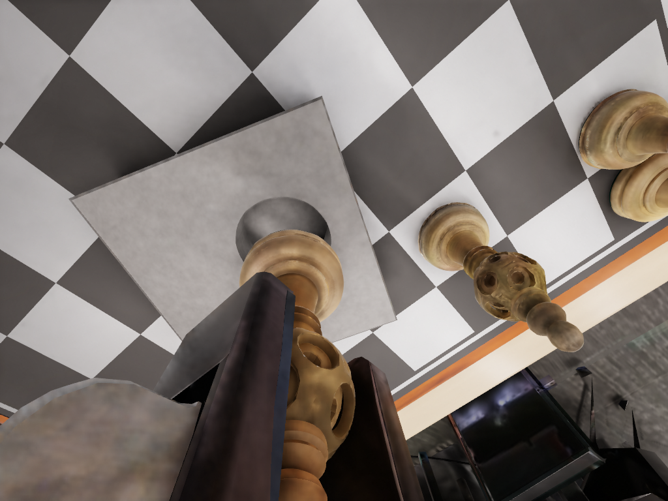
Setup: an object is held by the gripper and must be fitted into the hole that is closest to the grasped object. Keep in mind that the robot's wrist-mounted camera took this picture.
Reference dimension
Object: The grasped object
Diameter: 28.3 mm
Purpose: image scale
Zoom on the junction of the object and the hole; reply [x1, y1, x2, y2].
[210, 150, 410, 350]
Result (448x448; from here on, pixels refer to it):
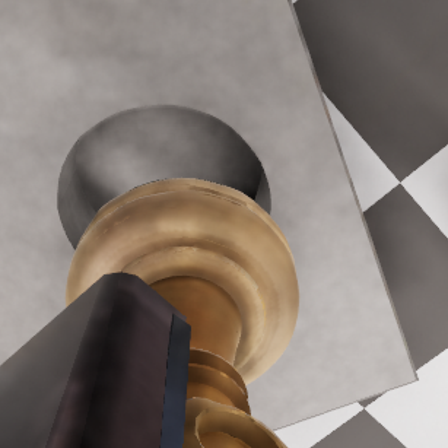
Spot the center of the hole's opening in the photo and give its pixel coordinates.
[166, 206]
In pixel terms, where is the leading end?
[186, 274]
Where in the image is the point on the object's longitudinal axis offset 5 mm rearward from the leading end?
[184, 293]
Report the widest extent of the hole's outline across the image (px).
214 px
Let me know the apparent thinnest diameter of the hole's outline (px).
190 px
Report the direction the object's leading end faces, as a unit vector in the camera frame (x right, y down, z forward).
[-0.09, -0.41, 0.91]
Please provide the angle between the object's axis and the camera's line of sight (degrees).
28°
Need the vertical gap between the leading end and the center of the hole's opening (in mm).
14 mm
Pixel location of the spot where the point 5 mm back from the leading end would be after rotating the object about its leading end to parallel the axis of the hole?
[185, 294]
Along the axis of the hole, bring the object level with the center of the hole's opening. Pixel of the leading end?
[188, 227]
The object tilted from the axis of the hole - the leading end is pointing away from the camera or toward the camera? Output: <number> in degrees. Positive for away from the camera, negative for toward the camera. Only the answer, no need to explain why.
1
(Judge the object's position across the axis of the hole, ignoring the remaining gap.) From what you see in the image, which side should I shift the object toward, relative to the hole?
The left
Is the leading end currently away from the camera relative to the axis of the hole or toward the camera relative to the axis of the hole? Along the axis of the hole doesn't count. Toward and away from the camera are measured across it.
Away
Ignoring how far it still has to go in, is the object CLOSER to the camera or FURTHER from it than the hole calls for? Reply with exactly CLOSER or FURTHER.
FURTHER
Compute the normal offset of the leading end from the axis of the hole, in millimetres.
5 mm
